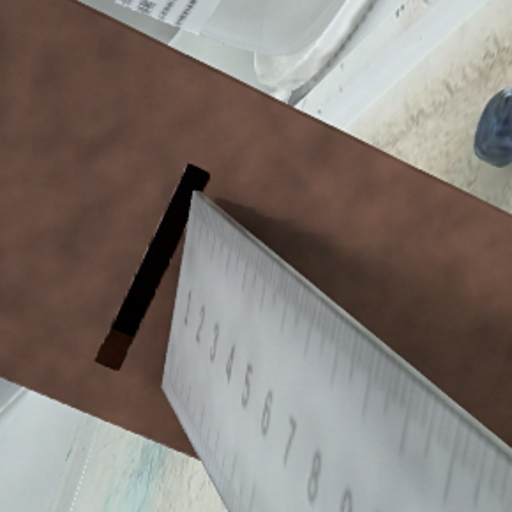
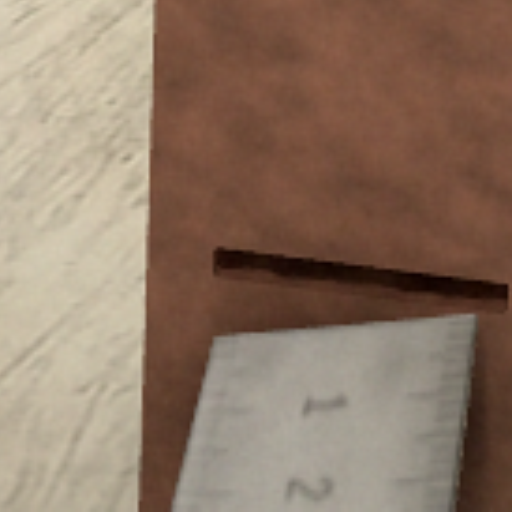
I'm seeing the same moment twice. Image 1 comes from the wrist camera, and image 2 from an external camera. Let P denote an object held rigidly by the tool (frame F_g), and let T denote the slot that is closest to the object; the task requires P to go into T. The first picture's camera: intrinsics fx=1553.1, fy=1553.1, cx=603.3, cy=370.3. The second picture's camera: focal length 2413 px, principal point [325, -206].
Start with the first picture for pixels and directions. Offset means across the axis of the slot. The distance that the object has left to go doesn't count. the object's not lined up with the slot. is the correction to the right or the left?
to the left
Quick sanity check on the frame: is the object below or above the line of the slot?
Below
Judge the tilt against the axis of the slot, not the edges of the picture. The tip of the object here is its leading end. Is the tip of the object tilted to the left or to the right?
The tip is tilted to the left.
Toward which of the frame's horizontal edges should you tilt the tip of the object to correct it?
Toward the bottom edge
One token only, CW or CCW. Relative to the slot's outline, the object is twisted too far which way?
CCW
